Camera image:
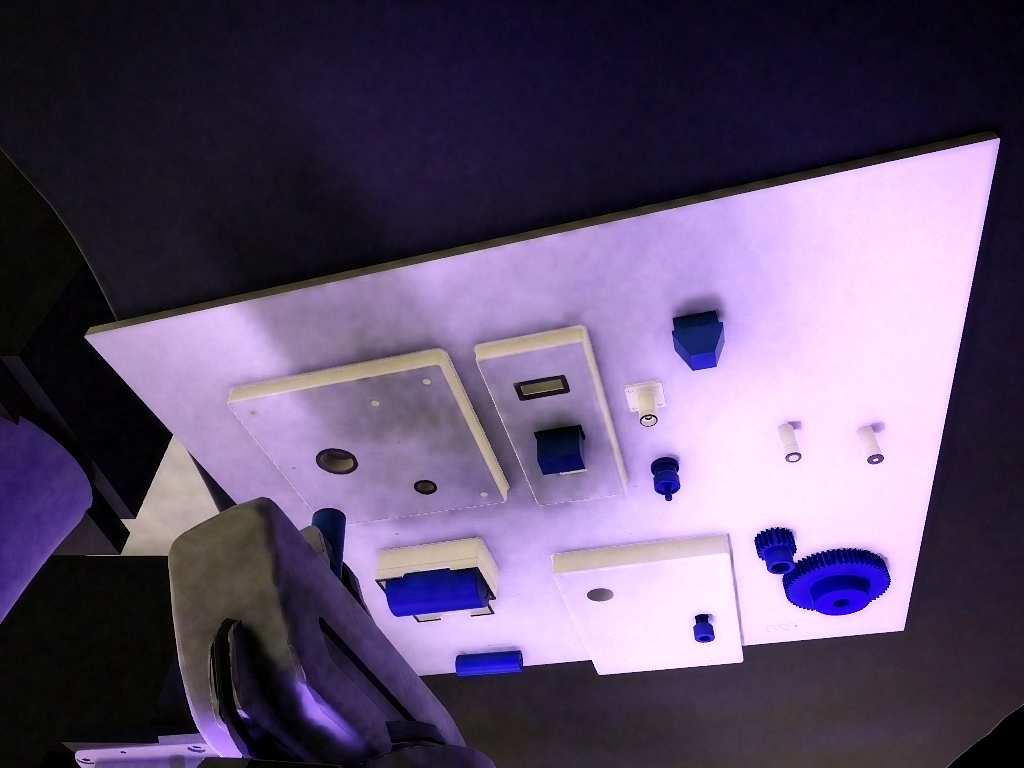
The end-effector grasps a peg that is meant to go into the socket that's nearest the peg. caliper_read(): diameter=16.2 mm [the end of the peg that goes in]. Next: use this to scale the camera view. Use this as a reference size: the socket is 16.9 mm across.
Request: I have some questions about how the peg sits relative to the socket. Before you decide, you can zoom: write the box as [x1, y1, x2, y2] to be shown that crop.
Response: [270, 430, 400, 560]
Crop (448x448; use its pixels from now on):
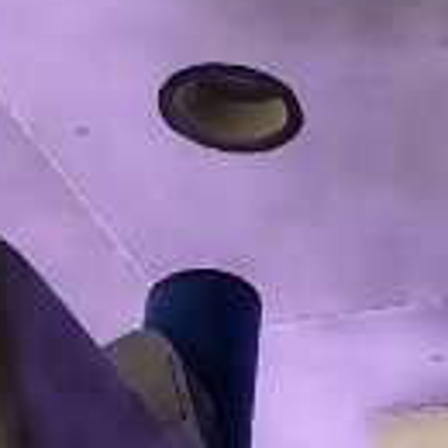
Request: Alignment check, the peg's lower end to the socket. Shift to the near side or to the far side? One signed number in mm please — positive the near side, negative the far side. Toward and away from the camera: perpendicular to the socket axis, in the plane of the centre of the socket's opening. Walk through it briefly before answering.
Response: Leading end at (204, 301), socket at (230, 109)
Gap along the axis ≈ 34.9 mm
Pushed straight in, it lands at (249, 108)
Its miss has a component of 5.1 px to the near side
Scale that way ≈ 4.0 px/mm
Offset = 5.1 / 4.0 = 1.3 mm
Final answer: -1.3
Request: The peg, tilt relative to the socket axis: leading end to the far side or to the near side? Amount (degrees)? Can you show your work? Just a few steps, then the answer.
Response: If it were straight, the peg would be seen about 57° from end-on
It's seen about 53° from end-on
Its tail end leans 57 - 53 = 4° to the near side, so its leading end points to the far side
Final answer: 4 deg to the far side
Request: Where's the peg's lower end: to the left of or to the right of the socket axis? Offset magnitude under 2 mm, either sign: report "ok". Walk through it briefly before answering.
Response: Leading end at (204, 301), socket at (230, 109)
Gap along the axis ≈ 34.9 mm
Pushed straight in, it lands at (249, 108)
Its miss has a component of 18.2 px right
Scale that way ≈ 6.73 px/mm
Offset = 18.2 / 6.73 = 2.7 mm
Final answer: Right
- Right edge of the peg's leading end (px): (261, 308)
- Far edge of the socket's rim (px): (222, 142)
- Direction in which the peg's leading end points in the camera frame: [-0.09, -0.68, 0.73]
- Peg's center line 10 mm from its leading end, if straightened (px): (190, 361)
